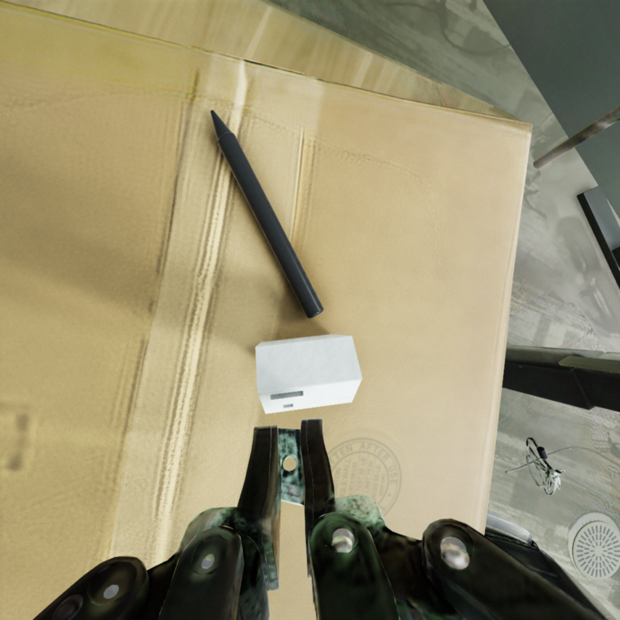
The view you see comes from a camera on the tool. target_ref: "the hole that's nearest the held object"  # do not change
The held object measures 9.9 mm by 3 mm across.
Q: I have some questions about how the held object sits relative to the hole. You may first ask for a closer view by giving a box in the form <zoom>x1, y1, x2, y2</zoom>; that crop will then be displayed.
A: <zoom>210, 360, 380, 530</zoom>
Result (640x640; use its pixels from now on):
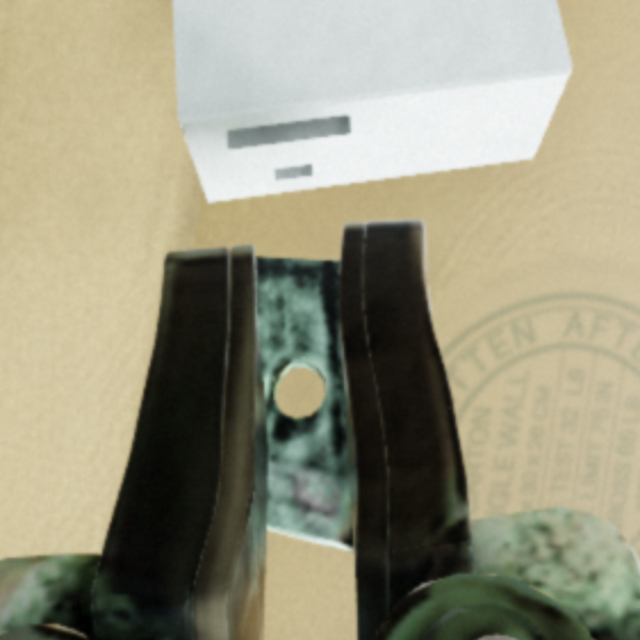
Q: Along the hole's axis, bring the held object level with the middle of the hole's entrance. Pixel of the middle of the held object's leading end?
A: [284, 138]
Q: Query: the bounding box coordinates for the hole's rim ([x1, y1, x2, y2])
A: [223, 114, 350, 149]
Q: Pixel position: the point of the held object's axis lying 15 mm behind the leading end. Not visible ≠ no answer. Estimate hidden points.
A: [302, 421]
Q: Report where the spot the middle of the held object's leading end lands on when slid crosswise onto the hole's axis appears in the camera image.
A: [300, 249]
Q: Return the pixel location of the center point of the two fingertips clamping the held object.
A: [295, 318]
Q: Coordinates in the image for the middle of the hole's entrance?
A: [288, 132]
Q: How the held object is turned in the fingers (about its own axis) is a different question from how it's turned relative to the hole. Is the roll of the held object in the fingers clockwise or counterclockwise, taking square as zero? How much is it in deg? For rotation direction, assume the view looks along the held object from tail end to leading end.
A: 1 degree clockwise
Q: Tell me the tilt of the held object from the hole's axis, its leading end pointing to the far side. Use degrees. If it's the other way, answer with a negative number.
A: +5
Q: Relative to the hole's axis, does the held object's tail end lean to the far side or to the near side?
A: Near side
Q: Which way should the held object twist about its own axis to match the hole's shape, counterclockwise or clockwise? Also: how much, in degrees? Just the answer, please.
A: 1 degree clockwise
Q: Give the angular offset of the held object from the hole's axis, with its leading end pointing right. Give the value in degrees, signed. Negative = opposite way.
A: +4
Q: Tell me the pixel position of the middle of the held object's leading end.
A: [295, 255]
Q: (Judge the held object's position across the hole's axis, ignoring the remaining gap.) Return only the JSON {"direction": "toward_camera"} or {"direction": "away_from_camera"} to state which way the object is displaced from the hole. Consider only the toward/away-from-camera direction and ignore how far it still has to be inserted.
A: {"direction": "away_from_camera"}
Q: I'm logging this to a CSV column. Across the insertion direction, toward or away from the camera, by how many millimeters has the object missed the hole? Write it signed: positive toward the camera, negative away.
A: -1.8
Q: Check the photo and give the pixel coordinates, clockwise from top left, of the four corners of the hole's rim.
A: [223, 130], [350, 114], [350, 133], [228, 149]
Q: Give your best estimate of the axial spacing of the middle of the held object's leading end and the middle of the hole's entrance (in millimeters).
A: 11.8
